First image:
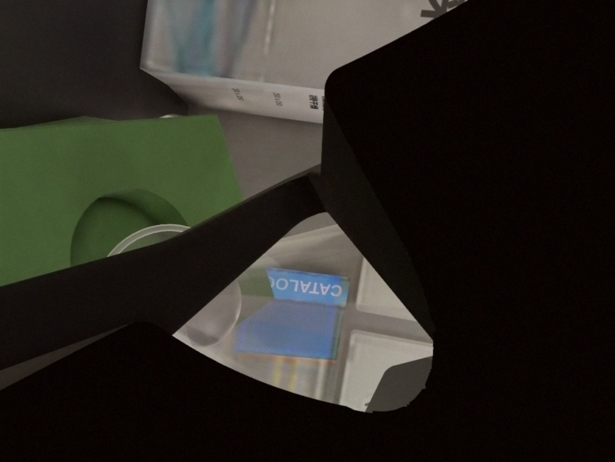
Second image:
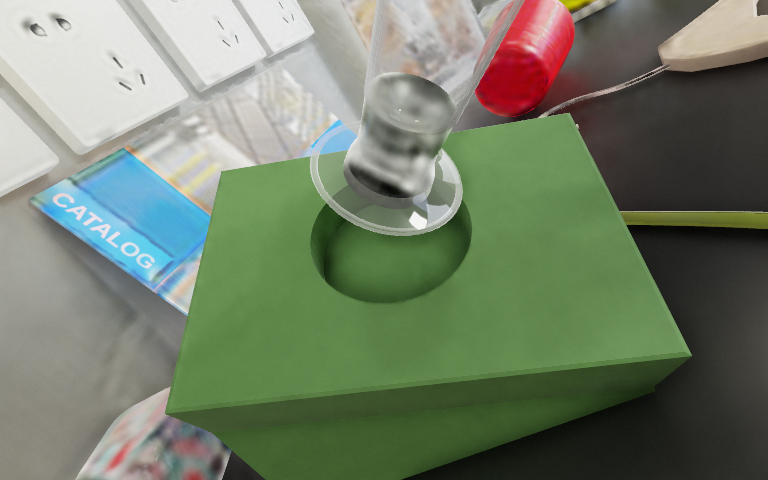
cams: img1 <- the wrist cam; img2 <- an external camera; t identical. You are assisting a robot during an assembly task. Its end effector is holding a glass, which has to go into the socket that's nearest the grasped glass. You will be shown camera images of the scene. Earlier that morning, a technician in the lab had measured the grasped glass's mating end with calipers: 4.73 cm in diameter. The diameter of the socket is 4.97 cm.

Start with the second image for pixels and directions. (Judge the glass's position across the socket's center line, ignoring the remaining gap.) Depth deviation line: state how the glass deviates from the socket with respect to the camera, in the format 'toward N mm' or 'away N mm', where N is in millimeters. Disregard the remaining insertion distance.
away 13.2 mm
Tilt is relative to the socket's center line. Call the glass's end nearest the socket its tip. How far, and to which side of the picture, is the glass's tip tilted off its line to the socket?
22.3° to the left
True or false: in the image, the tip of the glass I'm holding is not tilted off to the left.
False
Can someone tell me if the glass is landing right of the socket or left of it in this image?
It's landing right of it.
